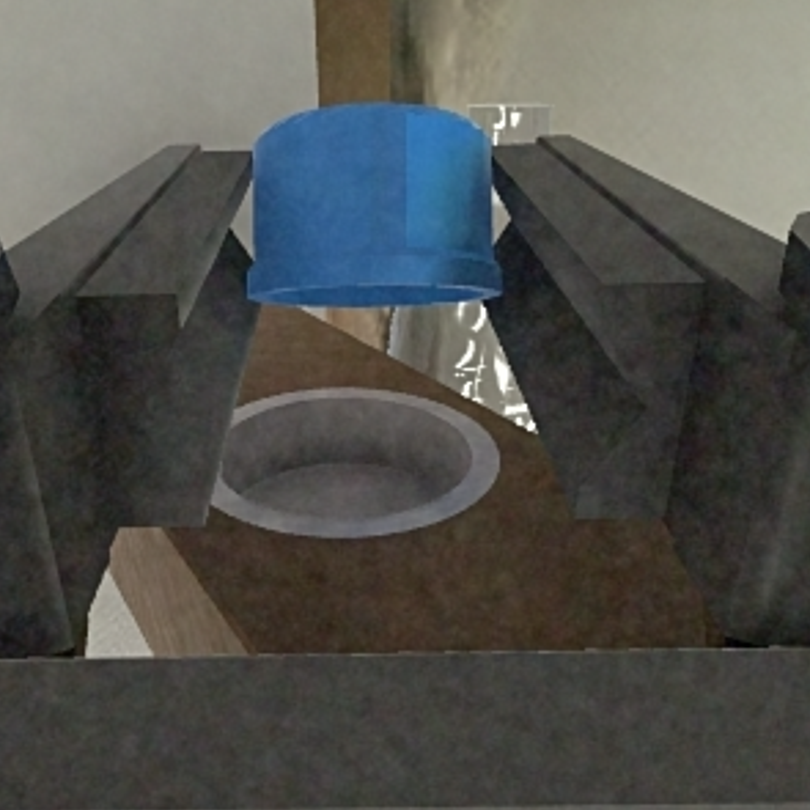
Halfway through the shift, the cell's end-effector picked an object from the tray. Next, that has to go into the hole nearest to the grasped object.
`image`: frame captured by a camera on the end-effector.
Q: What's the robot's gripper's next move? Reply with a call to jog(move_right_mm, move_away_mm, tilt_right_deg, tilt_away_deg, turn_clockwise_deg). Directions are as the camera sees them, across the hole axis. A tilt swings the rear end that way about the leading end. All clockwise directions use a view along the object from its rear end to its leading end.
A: jog(-4.2, 4.1, 1, -22, 0)
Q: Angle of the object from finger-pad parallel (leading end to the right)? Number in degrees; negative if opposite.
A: -1
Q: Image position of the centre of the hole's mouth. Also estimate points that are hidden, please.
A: (342, 448)
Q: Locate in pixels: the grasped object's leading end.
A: (373, 297)
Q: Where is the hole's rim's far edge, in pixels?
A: (344, 397)
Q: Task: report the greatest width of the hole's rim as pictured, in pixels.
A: 258
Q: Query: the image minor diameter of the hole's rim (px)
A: 122
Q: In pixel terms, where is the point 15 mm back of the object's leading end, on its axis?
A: (371, 183)
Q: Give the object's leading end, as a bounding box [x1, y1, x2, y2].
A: [247, 283, 501, 307]
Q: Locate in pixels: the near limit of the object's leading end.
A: (375, 283)
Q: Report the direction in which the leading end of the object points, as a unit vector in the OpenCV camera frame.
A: [0.01, 1.00, -0.03]
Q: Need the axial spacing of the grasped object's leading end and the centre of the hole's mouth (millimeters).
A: 24
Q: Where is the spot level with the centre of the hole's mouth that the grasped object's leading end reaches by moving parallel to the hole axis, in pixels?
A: (372, 462)
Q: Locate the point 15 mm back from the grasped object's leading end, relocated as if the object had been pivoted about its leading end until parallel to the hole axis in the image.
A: (374, 181)
